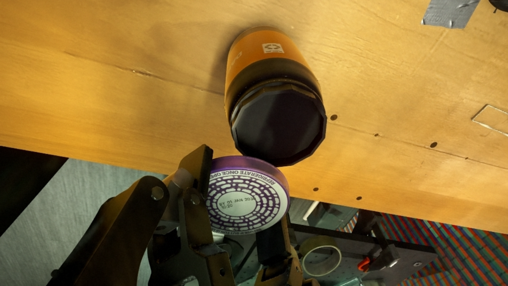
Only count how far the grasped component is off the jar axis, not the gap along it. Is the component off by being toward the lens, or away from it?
Away from the lens, 31 mm.
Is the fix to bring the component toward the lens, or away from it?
Toward the lens, 31 mm.
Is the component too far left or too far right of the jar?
left
